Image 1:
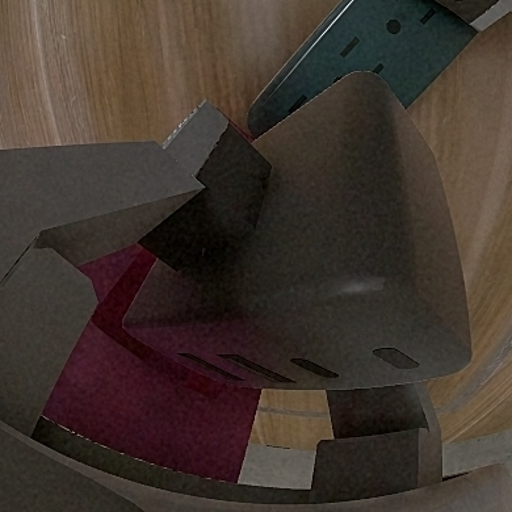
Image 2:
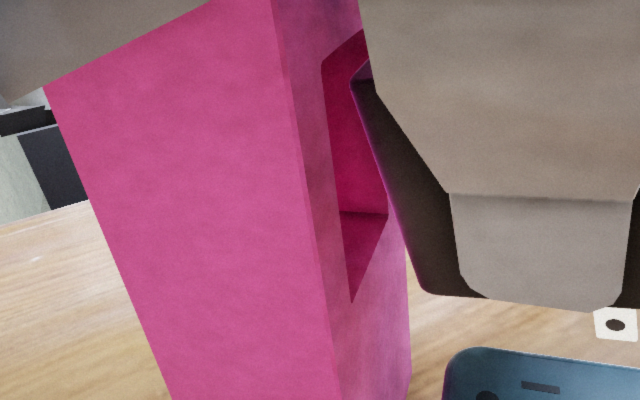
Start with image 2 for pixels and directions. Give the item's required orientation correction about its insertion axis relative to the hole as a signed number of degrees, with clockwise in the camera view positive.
6°
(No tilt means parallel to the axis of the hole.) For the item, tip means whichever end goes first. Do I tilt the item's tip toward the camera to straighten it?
Yes.
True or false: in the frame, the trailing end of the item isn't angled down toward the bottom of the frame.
True
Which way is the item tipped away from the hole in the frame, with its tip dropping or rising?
dropping
